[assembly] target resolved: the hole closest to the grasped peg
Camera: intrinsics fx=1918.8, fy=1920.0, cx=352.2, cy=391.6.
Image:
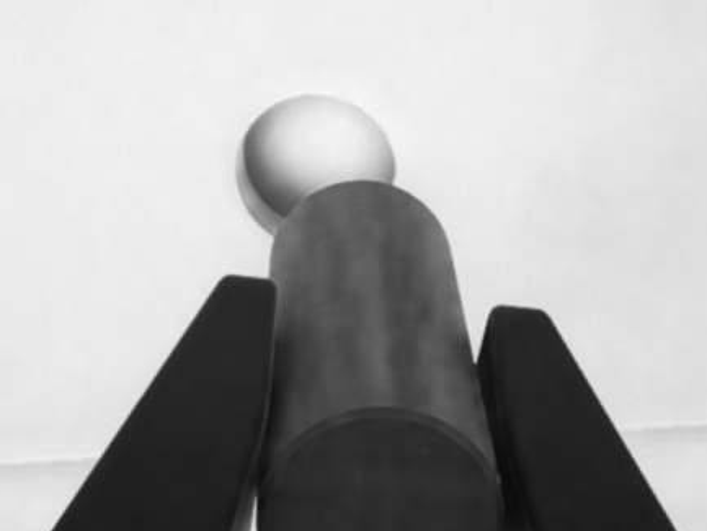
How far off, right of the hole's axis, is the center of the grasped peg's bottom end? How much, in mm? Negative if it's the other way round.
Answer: 6.1

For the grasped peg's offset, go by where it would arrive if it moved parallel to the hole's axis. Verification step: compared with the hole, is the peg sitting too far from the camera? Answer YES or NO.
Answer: NO

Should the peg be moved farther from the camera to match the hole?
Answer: Yes

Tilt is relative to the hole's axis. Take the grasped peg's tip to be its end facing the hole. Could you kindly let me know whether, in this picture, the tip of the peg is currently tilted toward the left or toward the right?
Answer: The tip is tilted toward the left.

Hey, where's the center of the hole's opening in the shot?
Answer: (315, 172)

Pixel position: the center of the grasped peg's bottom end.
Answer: (360, 266)

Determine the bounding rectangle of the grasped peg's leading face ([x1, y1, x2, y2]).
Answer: [269, 179, 451, 350]

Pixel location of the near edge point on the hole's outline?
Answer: (331, 95)

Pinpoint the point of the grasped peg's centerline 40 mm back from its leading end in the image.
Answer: (375, 462)

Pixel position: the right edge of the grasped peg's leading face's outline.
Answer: (450, 283)

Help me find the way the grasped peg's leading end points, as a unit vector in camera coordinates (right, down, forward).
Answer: [-0.02, -0.40, 0.92]

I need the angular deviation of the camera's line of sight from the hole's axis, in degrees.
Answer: 17°

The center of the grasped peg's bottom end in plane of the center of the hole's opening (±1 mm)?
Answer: no

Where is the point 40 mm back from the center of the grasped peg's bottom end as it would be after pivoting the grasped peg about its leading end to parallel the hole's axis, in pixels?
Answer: (330, 457)

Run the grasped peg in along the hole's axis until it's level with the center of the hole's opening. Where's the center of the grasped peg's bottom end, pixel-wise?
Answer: (380, 145)
